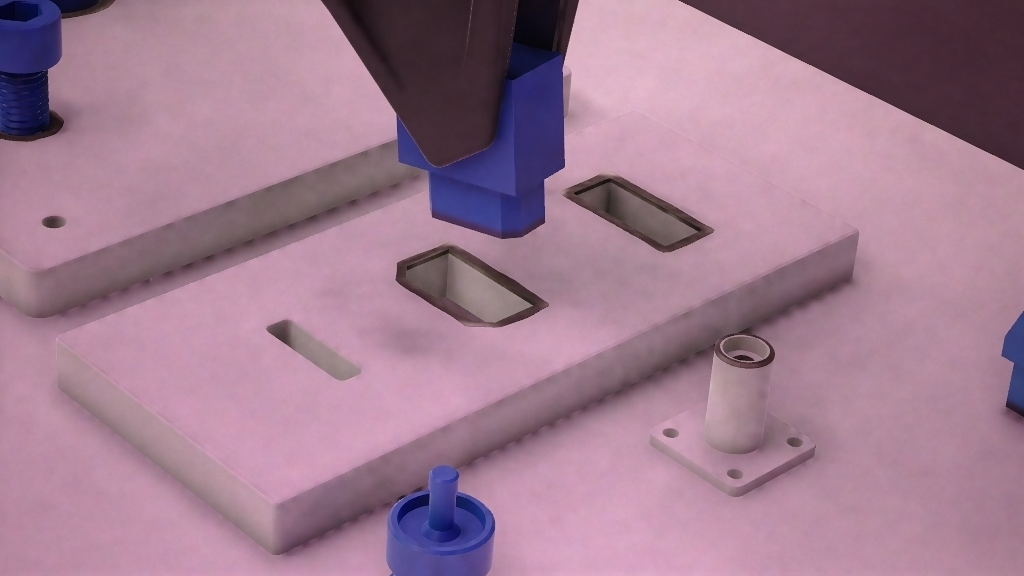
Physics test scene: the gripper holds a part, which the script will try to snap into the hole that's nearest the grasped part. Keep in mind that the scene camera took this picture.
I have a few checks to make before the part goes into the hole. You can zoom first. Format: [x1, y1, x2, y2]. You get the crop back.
[370, 110, 670, 410]
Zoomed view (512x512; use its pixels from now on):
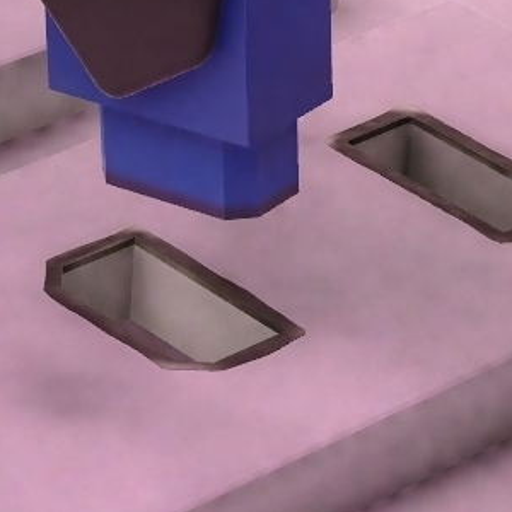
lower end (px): [192, 185]
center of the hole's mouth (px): [162, 303]
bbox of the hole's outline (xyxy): [59, 241, 278, 361]
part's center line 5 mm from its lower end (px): [191, 132]
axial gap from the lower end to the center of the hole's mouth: 11.8 mm
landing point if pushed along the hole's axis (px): [184, 303]
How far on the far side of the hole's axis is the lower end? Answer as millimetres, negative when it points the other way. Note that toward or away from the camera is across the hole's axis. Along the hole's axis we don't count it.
0.2
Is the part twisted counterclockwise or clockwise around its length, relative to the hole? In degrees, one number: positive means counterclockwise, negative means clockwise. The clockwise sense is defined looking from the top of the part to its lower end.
10.6
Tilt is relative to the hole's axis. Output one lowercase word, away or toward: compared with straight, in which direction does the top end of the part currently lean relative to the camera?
away
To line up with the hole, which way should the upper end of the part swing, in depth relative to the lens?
Toward the lens
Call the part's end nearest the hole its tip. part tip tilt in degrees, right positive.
5.1
